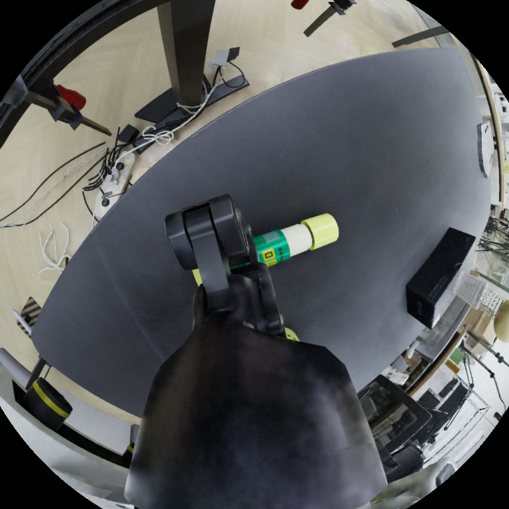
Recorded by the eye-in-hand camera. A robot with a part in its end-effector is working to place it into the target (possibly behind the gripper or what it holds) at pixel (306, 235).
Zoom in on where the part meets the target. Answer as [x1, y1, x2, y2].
[240, 180, 340, 280]
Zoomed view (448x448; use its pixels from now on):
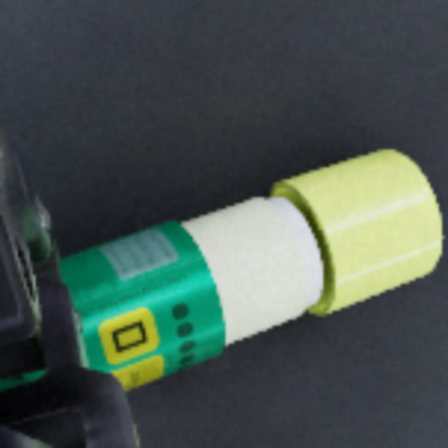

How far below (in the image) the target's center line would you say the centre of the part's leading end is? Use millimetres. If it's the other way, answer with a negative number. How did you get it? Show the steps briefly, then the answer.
Leading end at [294, 250], target at [298, 249]
Gap along the axis ≈ 1.8 mm
Pushed straight in, it lands at [301, 248]
Its miss has a component of 0.4 px toward the top of the picture
Scale that way ≈ 4.59 px/mm
Offset = 0.4 / 4.59 = 0.1 mm
Answer: -0.1
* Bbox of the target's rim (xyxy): [268, 188, 332, 309]
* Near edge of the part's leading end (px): [317, 242]
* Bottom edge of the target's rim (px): [319, 309]
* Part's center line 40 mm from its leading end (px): [127, 312]
